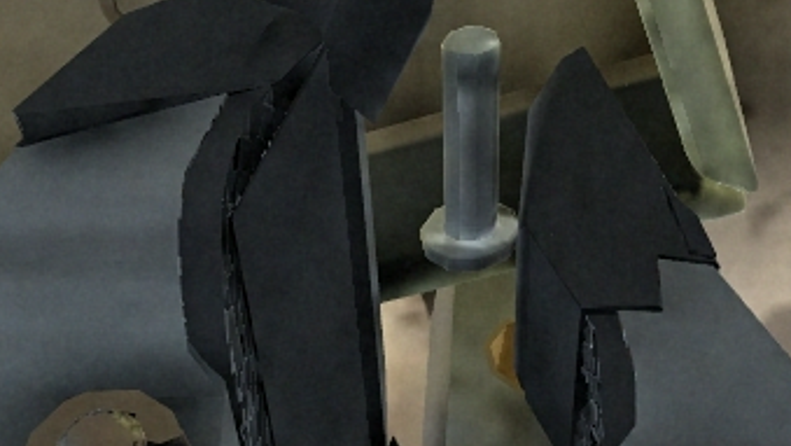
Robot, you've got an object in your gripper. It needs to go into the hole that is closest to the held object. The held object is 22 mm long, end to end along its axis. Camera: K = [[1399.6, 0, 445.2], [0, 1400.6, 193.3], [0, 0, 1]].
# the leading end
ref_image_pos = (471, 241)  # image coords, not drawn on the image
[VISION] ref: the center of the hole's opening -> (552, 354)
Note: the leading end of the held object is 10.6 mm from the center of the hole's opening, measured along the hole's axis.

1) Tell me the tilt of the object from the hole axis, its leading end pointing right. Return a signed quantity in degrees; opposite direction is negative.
8
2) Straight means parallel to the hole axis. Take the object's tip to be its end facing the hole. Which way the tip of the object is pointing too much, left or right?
It points too much to the right.
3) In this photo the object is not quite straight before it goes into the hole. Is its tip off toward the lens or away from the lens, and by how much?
Away from the lens, 7°
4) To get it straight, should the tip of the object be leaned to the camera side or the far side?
Lean it 7° to the camera side.
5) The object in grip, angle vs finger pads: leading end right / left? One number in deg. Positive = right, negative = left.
-1
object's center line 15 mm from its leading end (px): (471, 113)
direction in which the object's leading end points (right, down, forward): [0.01, 0.78, 0.63]
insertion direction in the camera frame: [-0.14, 0.83, 0.55]
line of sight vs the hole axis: 51 degrees
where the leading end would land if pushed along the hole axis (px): (454, 326)
